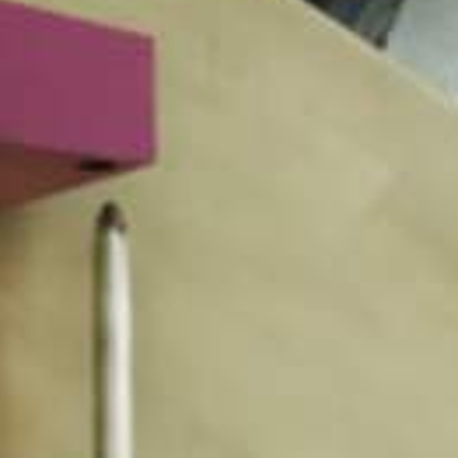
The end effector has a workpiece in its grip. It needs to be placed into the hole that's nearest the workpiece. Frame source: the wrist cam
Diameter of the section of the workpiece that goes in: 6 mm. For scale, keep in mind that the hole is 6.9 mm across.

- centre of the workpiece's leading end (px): (110, 202)
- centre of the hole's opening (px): (97, 166)
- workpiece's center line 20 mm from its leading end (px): (111, 325)
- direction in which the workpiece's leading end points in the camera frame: [-0.01, -1.00, 0.09]
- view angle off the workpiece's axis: 80°
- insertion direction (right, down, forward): [-0.01, -1.00, 0.09]
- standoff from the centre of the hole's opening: 6 mm
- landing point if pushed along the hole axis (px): (109, 162)
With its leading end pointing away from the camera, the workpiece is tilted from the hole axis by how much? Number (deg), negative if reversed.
0
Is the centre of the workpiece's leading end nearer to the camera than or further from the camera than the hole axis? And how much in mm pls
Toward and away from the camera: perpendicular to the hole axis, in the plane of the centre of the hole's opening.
Unclear from this view: probably between 12 mm nearer and 1 mm nearer. A closer look or another angle would help.
